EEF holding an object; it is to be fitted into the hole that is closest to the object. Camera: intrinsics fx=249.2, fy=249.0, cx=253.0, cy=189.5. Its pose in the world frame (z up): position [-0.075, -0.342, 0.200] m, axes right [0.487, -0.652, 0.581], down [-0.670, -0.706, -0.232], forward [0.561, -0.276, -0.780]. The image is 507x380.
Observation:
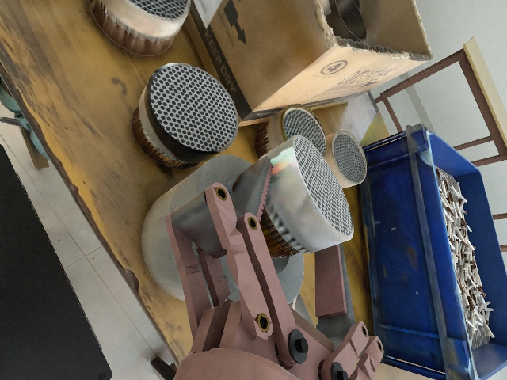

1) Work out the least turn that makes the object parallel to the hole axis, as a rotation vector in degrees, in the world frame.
[-1, 1, 0]
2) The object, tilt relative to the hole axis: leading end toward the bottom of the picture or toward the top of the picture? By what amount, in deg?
1.2° up
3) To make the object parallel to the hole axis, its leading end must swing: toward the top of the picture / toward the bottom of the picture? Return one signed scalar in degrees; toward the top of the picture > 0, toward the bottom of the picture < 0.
-1.2
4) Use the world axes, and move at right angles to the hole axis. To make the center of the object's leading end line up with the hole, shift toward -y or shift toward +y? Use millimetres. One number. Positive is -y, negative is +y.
1.4
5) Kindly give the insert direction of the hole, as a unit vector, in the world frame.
[-0.39, 0.04, -0.92]
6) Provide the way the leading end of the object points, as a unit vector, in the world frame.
[-0.38, 0.05, -0.92]
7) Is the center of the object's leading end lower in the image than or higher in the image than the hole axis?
Higher
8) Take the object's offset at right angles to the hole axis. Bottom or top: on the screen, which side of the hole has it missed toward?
top
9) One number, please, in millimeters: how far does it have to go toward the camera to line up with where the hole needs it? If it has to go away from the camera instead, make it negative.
+6.6 mm
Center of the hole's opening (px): [260, 222]
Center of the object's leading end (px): [263, 213]
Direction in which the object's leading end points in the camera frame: [-0.76, 0.43, 0.50]
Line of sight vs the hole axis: 58.6°
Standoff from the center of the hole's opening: 2.5 mm
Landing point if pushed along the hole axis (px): [261, 215]
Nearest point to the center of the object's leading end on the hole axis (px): [262, 221]
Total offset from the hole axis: 8.3 mm
